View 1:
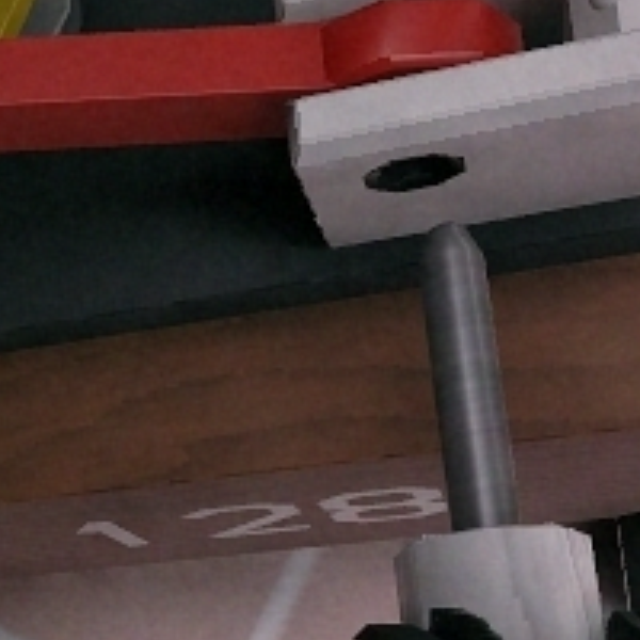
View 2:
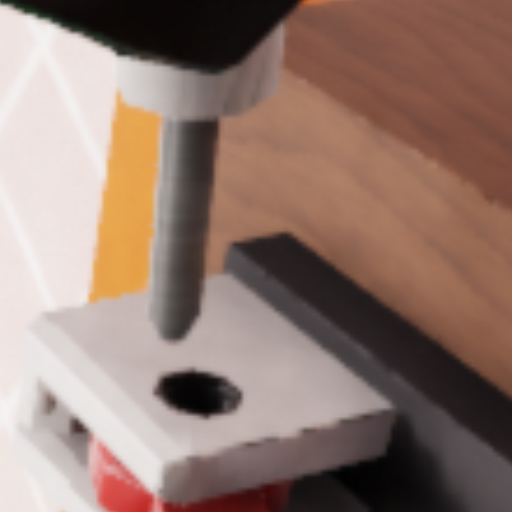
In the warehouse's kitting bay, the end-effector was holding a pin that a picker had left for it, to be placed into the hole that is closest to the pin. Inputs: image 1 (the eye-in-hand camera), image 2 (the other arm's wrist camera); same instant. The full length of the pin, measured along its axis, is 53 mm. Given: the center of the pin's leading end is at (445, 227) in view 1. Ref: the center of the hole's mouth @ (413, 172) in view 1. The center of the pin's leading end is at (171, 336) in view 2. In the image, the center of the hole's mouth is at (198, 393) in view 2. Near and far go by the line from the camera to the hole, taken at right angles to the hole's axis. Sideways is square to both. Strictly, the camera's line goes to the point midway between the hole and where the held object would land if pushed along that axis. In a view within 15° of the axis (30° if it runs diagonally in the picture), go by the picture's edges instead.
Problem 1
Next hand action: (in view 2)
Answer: Swing the pin's tail end 4° right, pivoting on its leading end. Move the pin 0.34 cm right. Then push it straight in.
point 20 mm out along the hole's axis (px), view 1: (441, 406)
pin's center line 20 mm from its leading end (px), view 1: (478, 466)
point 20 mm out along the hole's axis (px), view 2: (231, 211)
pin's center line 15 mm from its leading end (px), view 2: (183, 198)
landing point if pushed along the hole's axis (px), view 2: (162, 388)
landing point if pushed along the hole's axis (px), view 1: (437, 156)
